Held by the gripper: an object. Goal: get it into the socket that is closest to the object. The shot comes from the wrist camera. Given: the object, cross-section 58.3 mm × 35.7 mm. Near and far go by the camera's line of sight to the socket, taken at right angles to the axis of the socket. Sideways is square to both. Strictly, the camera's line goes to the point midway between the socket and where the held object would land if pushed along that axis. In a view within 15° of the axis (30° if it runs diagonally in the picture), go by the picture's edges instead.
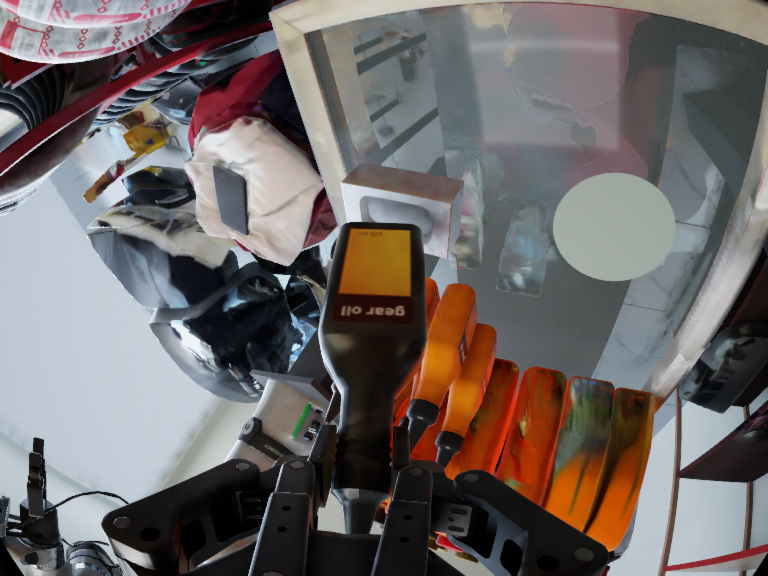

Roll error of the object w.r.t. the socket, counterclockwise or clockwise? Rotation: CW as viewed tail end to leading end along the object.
Clockwise

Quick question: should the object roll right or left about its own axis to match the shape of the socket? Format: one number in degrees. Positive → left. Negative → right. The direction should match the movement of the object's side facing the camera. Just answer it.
+4

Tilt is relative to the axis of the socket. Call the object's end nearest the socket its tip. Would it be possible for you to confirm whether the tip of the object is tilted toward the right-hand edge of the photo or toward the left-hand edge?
It is tilted toward the left-hand edge.

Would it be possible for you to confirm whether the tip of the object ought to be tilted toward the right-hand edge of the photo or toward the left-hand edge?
It ought to be tilted toward the right-hand edge.

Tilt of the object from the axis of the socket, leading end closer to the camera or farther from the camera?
Farther

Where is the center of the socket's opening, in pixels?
[394, 220]

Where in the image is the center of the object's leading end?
[381, 240]

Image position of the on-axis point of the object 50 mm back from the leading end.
[376, 290]

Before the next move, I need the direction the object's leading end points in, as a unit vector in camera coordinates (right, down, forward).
[0.05, -0.72, 0.70]

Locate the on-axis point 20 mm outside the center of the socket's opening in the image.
[384, 235]

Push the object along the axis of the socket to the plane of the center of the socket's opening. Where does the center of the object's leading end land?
[394, 220]
